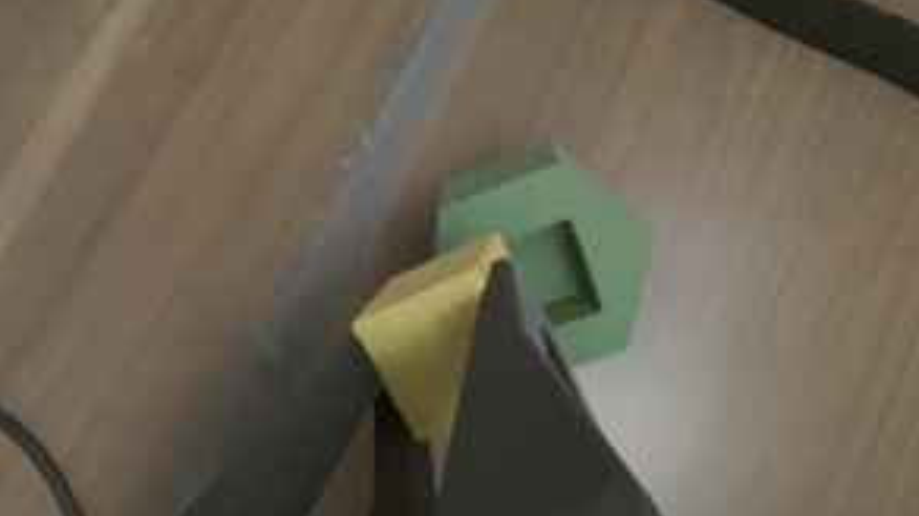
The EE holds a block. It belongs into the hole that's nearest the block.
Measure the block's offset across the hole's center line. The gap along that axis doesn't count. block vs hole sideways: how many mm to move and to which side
15.7 mm, right
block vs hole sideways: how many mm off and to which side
15.7 mm, left
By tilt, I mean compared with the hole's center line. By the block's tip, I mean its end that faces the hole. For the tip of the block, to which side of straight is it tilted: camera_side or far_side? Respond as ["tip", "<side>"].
["tip", "far_side"]
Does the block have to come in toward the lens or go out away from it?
out
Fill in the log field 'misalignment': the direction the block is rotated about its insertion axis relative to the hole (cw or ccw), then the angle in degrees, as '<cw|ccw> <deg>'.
ccw 5.9
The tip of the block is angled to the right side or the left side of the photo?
It is angled to the right side.
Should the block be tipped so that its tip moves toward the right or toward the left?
Its tip should move toward the left.
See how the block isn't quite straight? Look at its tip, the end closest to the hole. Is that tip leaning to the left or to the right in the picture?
Right
